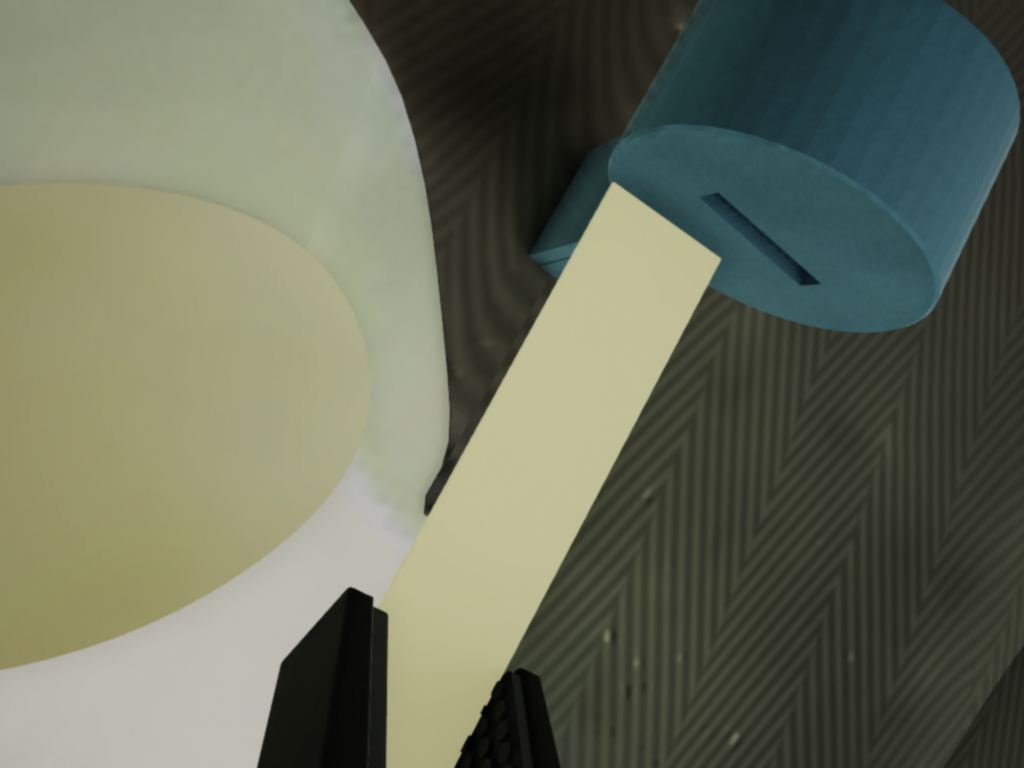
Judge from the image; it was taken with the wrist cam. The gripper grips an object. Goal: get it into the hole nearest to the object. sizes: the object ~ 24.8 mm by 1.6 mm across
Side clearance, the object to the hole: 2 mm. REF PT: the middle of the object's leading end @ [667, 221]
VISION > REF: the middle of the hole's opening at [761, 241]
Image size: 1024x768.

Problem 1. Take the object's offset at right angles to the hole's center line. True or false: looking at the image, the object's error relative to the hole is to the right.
False
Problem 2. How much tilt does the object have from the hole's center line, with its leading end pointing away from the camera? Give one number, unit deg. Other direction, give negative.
-3
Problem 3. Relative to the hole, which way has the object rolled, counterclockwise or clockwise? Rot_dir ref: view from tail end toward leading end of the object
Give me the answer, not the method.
Counterclockwise
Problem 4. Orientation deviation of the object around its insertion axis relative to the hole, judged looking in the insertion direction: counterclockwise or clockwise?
counterclockwise
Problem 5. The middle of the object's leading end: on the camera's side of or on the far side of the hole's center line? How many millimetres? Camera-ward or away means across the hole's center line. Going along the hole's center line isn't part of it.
Camera's side, 7.0 mm
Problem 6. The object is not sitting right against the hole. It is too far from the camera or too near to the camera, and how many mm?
Too near to the camera, by 7.0 mm.
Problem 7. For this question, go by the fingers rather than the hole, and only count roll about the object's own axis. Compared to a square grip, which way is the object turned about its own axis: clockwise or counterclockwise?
Counterclockwise
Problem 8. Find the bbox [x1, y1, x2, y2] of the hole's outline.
[698, 192, 821, 285]
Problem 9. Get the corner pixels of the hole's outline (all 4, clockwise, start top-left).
[698, 196], [718, 192], [821, 284], [800, 285]
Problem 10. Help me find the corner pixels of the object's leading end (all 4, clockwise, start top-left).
[611, 183], [615, 181], [722, 258], [717, 258]
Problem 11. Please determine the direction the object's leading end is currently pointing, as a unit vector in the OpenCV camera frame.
[0.48, -0.87, 0.13]
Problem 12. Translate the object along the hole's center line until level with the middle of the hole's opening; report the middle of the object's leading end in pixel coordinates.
[687, 185]
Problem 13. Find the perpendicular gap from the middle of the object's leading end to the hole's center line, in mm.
18.0 mm
